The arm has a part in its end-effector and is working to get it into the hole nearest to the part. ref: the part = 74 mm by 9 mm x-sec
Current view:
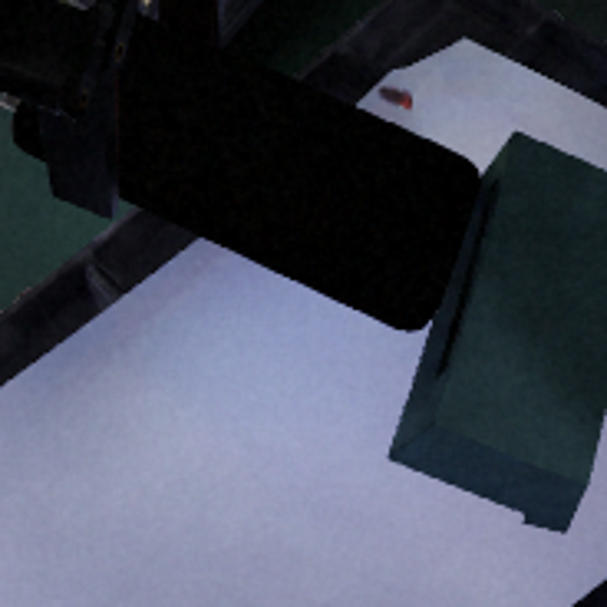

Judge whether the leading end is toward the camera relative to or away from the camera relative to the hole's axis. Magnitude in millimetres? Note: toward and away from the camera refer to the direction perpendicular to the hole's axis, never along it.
Can't tell exactly from this view: probably between 4.0 mm away and 25.0 mm away. I'd look again from closer, or from another side.

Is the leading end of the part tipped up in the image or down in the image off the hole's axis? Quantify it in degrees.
down, 2°

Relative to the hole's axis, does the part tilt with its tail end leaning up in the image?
yes

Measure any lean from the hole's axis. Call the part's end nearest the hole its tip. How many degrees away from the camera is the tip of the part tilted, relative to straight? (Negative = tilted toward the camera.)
-4°

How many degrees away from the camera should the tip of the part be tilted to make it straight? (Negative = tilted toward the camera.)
4°

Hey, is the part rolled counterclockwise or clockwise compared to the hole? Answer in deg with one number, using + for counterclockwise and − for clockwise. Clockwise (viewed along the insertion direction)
7

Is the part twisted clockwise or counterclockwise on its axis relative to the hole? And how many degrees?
counterclockwise, 7°

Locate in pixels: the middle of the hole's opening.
(469, 274)

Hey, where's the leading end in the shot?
(459, 248)

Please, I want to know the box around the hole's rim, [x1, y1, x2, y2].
[433, 175, 498, 381]

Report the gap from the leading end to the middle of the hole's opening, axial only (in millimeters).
4.2 mm

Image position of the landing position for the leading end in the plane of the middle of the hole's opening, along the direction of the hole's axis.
(470, 253)

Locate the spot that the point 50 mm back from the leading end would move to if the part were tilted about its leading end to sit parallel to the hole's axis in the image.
(325, 191)

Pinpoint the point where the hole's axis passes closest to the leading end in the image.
(458, 269)
